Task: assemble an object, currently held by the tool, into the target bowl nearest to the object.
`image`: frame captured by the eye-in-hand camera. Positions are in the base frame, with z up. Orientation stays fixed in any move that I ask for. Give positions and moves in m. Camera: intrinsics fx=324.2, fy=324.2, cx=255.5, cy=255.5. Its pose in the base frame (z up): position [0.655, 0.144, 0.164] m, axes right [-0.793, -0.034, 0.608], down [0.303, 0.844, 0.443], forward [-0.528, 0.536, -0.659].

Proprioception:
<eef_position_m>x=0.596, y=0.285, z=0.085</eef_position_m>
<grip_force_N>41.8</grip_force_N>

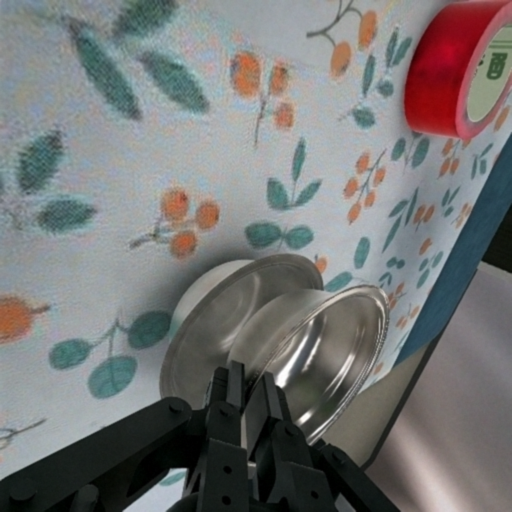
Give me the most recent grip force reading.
41.8 N
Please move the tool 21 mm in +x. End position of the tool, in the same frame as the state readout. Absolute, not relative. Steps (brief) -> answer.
Now at x=0.596, y=0.285, z=0.085
Move by x=0.021, y=0.000, z=0.000
x: 0.596 + 0.021 = 0.617
y: 0.285 + 0.000 = 0.285
z: 0.085 + 0.000 = 0.085
So: x=0.617, y=0.285, z=0.085
